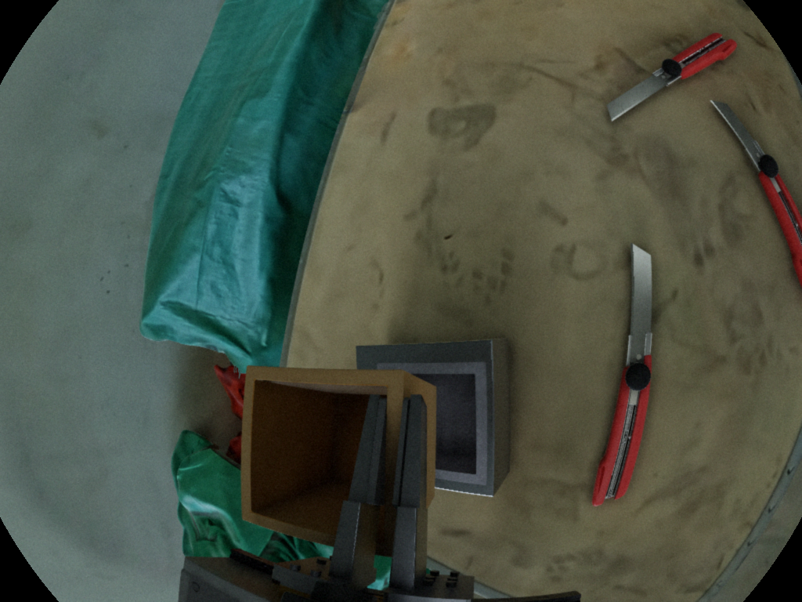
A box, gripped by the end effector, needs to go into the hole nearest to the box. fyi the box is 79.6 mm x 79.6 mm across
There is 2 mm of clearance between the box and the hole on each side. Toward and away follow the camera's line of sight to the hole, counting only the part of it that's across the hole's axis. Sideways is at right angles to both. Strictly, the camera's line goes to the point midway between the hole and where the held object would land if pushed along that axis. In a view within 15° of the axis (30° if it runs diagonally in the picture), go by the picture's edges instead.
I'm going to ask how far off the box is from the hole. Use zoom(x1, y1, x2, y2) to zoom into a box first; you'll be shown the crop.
zoom(160, 212, 550, 602)
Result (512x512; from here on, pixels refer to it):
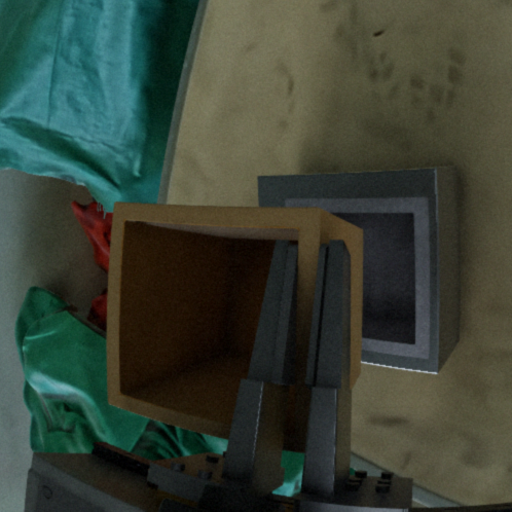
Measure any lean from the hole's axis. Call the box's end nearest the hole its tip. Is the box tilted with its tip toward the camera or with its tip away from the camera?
It's tilted 23° with its tip away from the camera.
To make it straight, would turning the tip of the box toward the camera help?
Yes
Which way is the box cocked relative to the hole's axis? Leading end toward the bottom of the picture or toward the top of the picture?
Down
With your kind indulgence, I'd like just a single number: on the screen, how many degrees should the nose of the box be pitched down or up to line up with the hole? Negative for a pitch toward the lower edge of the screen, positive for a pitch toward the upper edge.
+2°
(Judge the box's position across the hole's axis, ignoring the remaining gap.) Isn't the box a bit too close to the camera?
No
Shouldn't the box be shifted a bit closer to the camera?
Yes
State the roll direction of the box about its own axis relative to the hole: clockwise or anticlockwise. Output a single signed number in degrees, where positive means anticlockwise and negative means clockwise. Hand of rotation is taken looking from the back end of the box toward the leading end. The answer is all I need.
+1
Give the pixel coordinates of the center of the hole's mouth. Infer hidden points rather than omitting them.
(353, 277)
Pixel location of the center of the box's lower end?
(289, 300)
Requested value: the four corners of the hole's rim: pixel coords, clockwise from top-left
(296, 211), (413, 212), (415, 344), (302, 326)
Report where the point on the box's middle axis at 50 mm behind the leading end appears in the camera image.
(254, 309)
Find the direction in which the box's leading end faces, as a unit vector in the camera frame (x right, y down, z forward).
[0.24, 0.33, 0.91]
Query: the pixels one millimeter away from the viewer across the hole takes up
1.3
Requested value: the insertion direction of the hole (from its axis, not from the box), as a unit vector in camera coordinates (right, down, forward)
[0.54, 0.08, 0.83]
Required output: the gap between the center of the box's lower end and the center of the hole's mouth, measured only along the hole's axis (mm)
52.6 mm
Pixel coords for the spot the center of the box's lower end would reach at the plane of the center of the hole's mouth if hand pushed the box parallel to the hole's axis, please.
(338, 277)
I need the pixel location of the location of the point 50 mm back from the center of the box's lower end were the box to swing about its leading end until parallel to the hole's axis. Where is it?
(224, 327)
